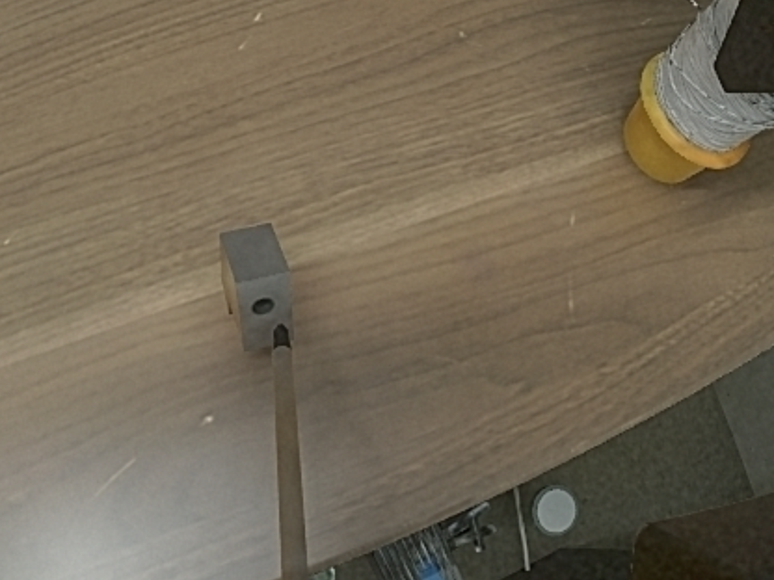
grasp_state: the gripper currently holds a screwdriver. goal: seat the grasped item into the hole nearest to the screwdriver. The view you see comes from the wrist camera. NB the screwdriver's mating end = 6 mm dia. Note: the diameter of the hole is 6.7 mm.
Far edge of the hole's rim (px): (265,313)

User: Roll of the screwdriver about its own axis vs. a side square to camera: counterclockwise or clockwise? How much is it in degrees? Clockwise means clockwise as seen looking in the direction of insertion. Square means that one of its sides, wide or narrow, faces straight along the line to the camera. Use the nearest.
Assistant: Hard to tell from this view: somewhere between 29° clockwise and 5° counterclockwise. A closer look or another angle would help.
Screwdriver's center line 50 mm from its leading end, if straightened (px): (327,456)

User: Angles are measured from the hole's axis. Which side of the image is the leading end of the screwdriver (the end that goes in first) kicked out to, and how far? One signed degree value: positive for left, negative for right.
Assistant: -10°

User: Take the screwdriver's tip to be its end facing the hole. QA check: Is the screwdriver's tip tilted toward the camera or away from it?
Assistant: The tip is tilted 13° away from the camera.

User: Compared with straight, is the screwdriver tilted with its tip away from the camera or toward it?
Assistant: It's tilted with its tip away from the camera.
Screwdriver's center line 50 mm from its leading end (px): (286,440)

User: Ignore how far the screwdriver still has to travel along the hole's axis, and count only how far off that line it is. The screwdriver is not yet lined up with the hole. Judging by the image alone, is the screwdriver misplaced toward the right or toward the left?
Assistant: Toward the right

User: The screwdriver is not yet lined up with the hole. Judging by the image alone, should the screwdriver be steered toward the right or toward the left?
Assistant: Toward the left
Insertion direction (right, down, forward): [-0.23, -0.69, 0.69]
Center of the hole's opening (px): (262,306)
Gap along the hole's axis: 3 mm

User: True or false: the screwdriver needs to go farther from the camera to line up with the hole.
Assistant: False

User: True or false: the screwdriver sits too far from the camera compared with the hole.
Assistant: True
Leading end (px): (280,325)
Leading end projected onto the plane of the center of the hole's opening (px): (278,319)
